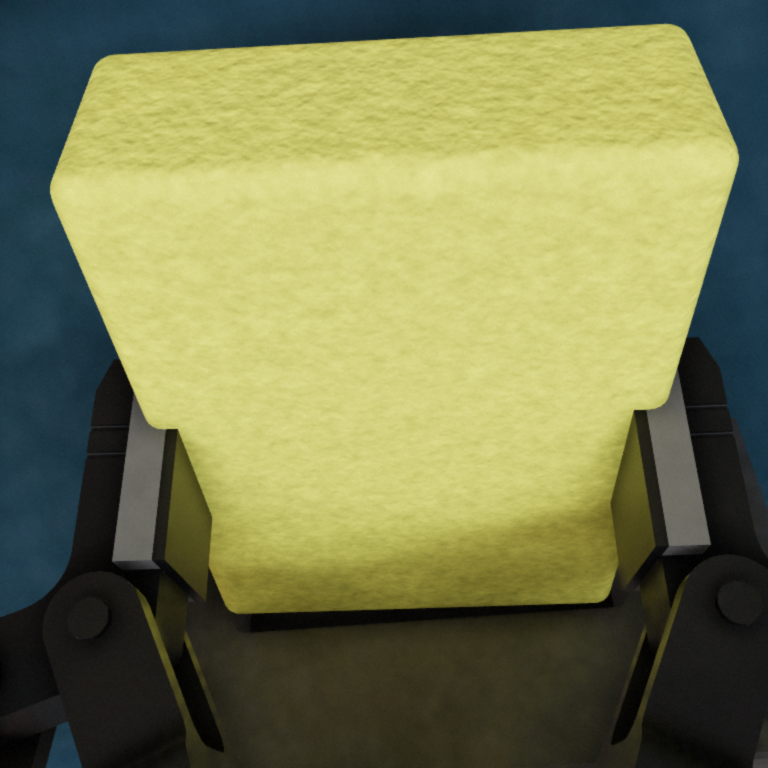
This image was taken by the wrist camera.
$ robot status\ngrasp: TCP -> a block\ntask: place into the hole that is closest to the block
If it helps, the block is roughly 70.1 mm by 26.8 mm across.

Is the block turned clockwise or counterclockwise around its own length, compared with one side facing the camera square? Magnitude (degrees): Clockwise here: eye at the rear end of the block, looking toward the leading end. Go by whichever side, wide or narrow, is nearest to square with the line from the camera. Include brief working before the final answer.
Across its leading end, its midline runs from (235, 554) to (596, 542)
Square to the camera, that would run from (234, 558) to (596, 538)
So it's rolled about 1° clockwise
Answer: clockwise, 1°
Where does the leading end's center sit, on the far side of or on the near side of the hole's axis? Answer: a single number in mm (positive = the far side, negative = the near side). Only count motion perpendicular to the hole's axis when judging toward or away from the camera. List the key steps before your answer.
Leading end at (414, 548), hole at (423, 545)
Gap along the axis ≈ 1.9 mm
Pushed straight in, it lands at (415, 553)
Its miss has a component of 7.2 px to the near side
Scale that way ≈ 4.62 px/mm
Offset = 7.2 / 4.62 = 1.6 mm
Answer: -1.6
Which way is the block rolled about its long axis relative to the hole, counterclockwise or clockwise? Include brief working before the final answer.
Across its leading end, its midline runs from (235, 554) to (596, 542)
Matched to the hole, that would run from (234, 559) to (595, 538)
So it's rolled about 2° clockwise
Answer: clockwise
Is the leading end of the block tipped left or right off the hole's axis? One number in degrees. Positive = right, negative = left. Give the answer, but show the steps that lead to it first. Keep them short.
Leading end at (414, 548)
50 mm back along its center line: (404, 381)
If it were straight, that would be at (394, 386)
The difference has a component of 10.9 px right
At about 6.75 px/mm, that's 10.9 / 6.75 = 1.6 mm
Its rear end leans asin(1.6 / 50) = 2° that way, so its leading end points left
Answer: -2
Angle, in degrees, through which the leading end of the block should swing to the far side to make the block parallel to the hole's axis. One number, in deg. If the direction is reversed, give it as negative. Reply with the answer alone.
1
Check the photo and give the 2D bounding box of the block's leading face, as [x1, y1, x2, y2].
[227, 485, 608, 617]
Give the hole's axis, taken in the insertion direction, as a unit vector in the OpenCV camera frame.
[0.09, 0.62, 0.78]
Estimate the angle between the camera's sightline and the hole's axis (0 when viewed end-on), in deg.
29°
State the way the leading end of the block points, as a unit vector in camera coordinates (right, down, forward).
[0.06, 0.64, 0.77]
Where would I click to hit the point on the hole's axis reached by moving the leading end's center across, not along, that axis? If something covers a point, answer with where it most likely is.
(423, 540)
